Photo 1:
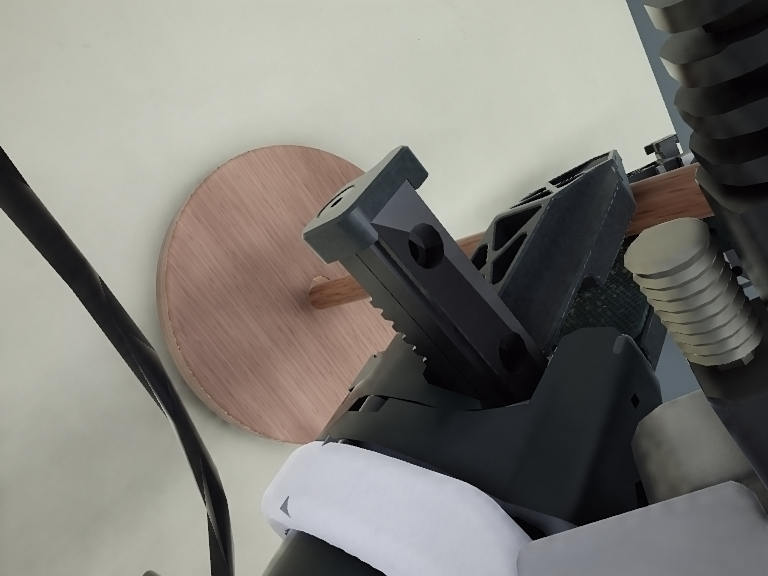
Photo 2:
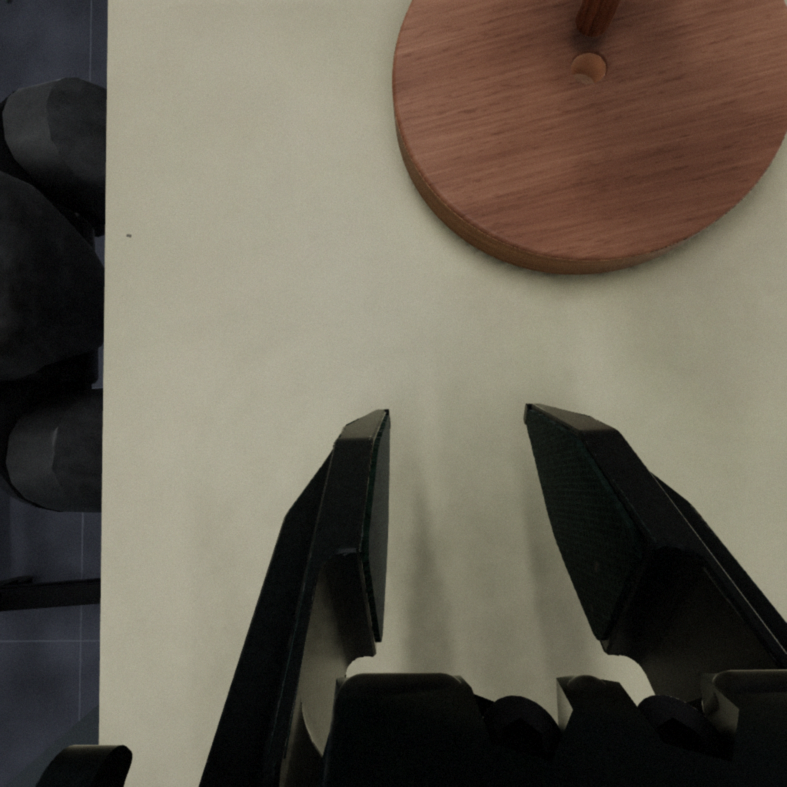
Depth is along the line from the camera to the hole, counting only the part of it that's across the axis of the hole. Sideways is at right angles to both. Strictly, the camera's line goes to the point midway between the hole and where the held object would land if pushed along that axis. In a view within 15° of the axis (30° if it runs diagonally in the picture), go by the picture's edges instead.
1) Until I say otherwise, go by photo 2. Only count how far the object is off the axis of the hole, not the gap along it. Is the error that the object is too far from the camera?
Yes

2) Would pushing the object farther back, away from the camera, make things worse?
Yes

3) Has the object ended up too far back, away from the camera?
Yes

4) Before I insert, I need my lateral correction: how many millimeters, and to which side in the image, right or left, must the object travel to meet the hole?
5.4 mm, right

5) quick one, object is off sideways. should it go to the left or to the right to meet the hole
to the right
